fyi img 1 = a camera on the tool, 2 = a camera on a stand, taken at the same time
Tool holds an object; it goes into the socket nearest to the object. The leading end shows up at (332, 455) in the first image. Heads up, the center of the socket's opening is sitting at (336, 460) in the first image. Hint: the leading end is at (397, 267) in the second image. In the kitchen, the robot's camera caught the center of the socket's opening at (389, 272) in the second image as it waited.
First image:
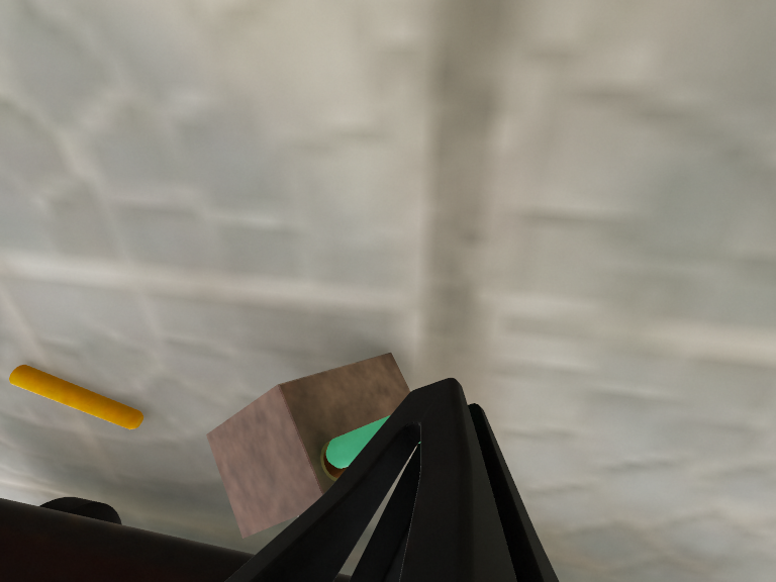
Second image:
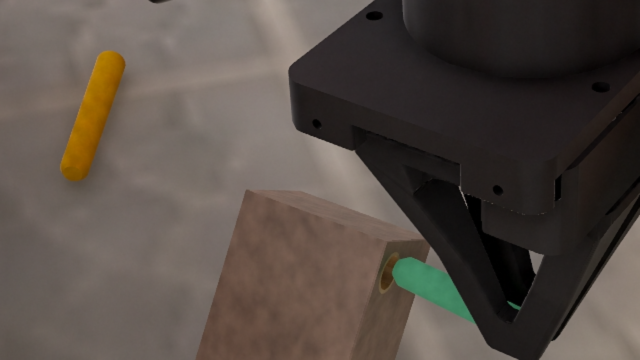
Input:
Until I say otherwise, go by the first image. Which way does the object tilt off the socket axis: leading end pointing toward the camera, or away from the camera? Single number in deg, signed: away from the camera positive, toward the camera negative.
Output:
-4

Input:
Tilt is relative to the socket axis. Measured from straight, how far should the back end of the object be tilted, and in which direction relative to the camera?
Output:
4°, toward the camera

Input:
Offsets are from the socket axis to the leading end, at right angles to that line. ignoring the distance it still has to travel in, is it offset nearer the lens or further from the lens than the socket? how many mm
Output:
nearer the lens, 2 mm

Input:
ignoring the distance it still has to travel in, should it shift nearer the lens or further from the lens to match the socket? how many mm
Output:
further from the lens, 2 mm
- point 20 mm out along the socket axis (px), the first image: (383, 438)
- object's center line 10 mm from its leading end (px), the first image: (357, 446)
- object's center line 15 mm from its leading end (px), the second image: (443, 290)
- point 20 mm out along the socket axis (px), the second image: (455, 297)
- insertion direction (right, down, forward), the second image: [-0.86, -0.31, 0.40]
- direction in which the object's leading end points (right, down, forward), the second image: [-0.81, -0.37, 0.46]
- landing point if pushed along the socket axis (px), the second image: (393, 266)
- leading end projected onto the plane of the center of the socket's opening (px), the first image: (330, 456)

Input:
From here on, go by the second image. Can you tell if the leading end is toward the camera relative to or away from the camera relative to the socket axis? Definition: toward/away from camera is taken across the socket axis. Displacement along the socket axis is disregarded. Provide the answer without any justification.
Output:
away

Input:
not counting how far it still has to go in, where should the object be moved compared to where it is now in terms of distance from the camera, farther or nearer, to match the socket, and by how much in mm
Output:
nearer, 2 mm

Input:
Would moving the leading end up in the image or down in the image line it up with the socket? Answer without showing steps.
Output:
down
